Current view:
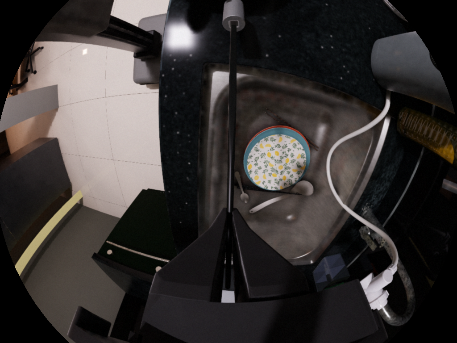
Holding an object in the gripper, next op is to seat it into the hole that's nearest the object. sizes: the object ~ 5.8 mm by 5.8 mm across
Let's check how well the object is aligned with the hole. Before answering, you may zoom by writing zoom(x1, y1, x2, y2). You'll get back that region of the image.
zoom(180, 0, 280, 100)
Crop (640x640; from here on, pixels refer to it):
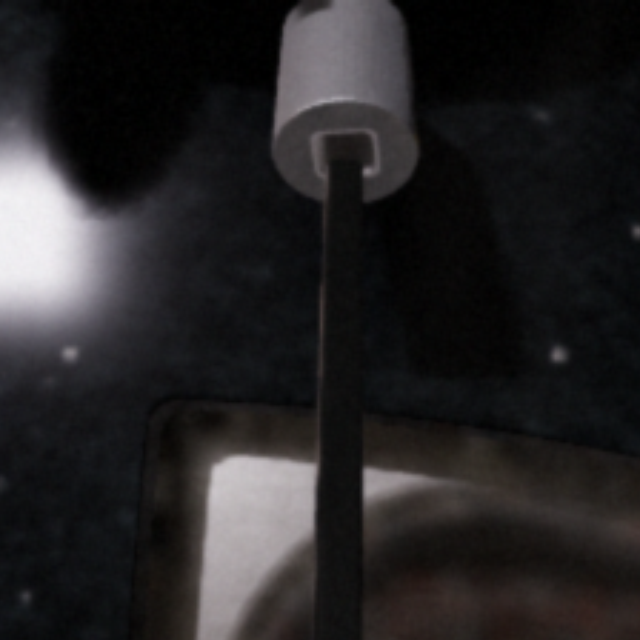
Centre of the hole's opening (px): (345, 154)
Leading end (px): (343, 170)
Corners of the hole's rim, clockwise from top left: (313, 135), (372, 131), (376, 173), (320, 176)
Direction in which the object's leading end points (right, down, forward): [0.02, -1.00, 0.09]
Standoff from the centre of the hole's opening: 11.5 mm
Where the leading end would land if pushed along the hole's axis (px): (343, 137)

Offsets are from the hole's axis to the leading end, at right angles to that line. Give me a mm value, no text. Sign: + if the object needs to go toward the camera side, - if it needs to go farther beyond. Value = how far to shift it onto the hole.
-4.0

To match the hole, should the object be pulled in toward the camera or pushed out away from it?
Pushed out

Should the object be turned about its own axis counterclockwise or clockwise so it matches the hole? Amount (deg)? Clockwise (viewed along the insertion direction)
Hard to tell from this view: somewhere between 9° clockwise and 19° counterclockwise. I'd look again from closer, or from another side.

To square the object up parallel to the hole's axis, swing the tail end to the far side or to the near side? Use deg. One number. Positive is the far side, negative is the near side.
+1

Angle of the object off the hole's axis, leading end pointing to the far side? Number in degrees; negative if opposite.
+1
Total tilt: 1°
